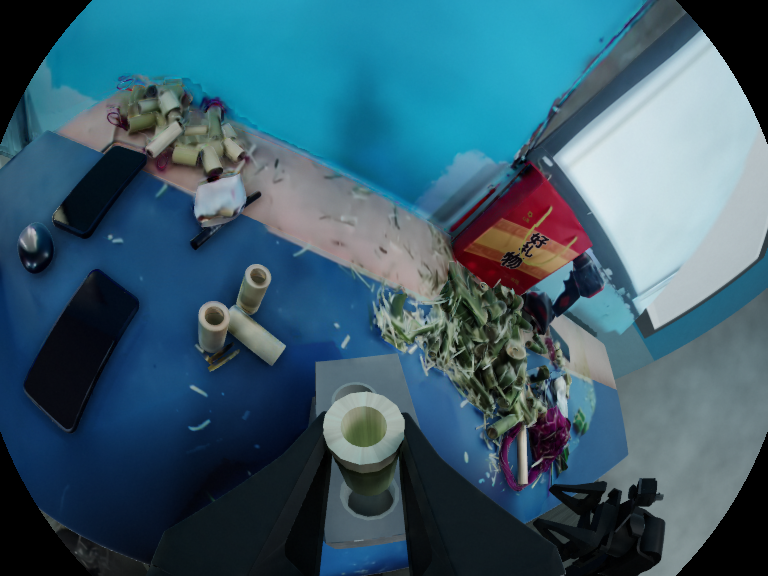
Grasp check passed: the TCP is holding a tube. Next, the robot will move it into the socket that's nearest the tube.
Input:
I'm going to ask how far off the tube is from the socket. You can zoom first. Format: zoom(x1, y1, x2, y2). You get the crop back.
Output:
zoom(260, 350, 430, 520)
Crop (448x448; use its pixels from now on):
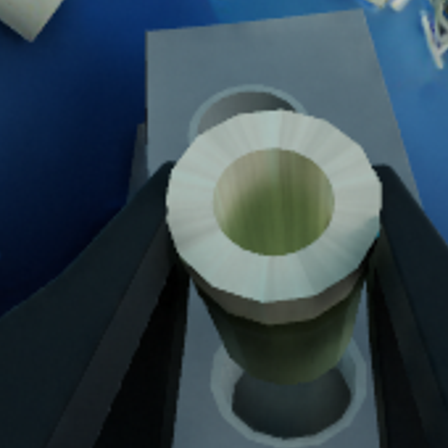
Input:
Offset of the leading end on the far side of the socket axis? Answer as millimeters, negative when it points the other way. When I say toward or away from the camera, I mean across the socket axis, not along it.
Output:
2
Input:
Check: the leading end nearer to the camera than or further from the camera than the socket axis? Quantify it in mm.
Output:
2 mm further
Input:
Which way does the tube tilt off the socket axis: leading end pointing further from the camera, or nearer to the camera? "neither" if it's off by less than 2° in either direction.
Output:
Further
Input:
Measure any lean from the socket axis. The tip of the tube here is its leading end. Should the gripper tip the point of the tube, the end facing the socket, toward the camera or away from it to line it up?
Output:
Toward the camera
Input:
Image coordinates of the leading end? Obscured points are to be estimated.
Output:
[285, 324]
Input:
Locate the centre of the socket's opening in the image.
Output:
[288, 377]
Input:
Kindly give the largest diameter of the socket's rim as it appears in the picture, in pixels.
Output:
137
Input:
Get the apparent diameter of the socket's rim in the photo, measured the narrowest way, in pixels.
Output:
119
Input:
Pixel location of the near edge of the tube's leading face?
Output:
[293, 385]
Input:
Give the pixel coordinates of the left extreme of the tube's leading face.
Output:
[219, 328]
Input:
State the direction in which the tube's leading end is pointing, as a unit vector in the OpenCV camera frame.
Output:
[-0.02, 0.79, 0.62]
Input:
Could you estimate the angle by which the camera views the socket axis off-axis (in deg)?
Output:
15.4
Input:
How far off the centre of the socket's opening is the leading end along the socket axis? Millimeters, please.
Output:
34 mm
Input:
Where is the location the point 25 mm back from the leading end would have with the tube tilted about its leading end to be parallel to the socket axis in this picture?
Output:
[281, 277]
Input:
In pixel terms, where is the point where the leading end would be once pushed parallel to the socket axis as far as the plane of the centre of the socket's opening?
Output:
[290, 369]
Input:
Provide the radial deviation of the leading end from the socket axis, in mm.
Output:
2
